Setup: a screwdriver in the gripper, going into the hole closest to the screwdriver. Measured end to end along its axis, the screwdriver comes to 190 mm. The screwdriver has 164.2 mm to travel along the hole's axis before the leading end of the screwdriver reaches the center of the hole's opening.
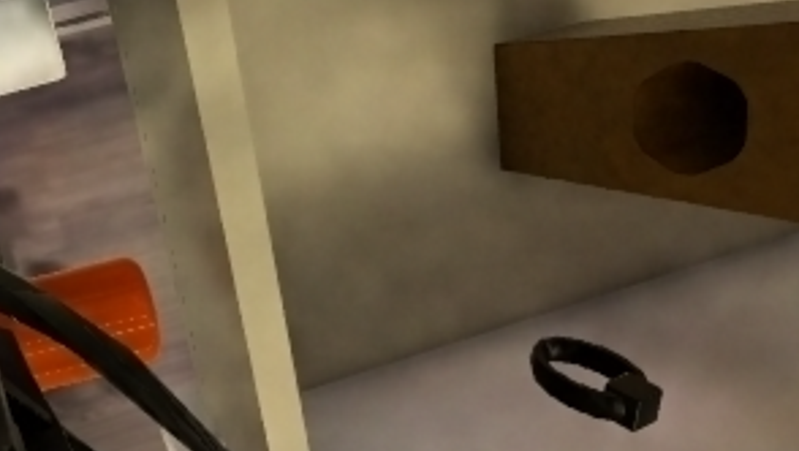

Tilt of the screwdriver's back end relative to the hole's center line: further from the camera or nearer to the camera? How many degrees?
1° further
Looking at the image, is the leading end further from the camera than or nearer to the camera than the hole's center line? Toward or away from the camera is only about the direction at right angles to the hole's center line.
Further
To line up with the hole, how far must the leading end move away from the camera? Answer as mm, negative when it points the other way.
-2.8
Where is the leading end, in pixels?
(150, 307)
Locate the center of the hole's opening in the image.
(684, 119)
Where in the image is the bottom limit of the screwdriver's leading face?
(162, 356)
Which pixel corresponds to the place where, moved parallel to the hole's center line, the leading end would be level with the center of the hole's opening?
(688, 156)
